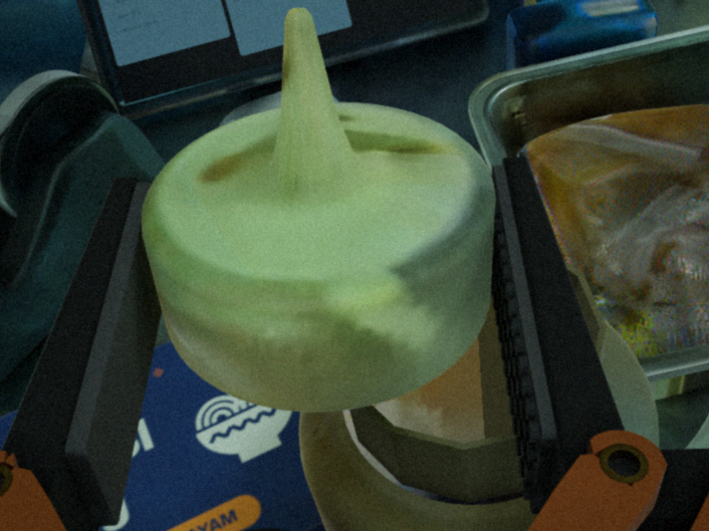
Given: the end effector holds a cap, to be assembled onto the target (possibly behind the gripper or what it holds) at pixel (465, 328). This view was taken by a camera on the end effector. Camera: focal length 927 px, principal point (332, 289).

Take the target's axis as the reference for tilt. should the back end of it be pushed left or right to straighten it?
left

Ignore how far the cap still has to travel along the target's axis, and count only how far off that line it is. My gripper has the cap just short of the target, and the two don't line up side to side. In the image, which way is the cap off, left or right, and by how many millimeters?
Left, 26.9 mm

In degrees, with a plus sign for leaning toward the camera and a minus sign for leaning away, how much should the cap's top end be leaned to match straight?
+9.8°

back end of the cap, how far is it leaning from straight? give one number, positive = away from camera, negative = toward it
+9.8°

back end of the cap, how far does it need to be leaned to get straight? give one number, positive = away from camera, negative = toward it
-9.8°
